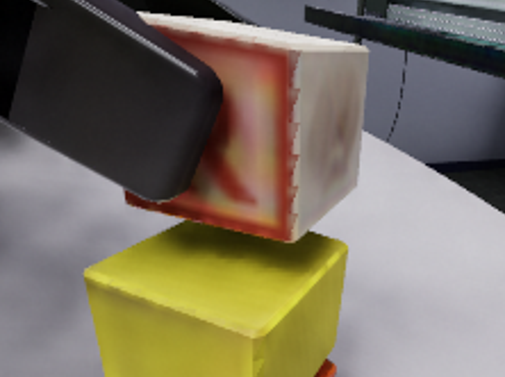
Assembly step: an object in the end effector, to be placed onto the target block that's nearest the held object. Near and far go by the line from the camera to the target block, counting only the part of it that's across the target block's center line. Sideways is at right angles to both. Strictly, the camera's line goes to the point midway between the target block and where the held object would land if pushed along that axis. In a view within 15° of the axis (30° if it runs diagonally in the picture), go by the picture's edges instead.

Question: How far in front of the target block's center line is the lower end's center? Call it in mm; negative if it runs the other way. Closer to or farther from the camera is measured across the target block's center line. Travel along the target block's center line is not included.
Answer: -9.7

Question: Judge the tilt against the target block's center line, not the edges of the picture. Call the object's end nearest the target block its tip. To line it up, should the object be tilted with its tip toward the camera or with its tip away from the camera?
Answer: Tilt it 2.1° with its tip away from the camera.

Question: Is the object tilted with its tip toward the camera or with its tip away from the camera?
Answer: It's tilted 2.1° with its tip toward the camera.

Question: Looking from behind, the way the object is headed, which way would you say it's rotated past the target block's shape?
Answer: Counterclockwise.

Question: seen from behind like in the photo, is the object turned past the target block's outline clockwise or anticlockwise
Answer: anticlockwise

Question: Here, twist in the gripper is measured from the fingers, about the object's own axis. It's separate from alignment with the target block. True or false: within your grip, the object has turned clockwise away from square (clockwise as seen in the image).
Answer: True

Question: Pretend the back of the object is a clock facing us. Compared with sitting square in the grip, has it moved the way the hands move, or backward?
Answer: It has moved the way the hands move, 7.0°.
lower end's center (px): (258, 195)
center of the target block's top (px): (236, 253)
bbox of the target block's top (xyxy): [73, 200, 353, 337]
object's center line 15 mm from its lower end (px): (256, 116)
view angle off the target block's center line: 57.6°
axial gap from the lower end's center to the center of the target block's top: 6.6 mm
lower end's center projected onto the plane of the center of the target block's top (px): (258, 226)
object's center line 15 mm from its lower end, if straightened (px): (259, 117)
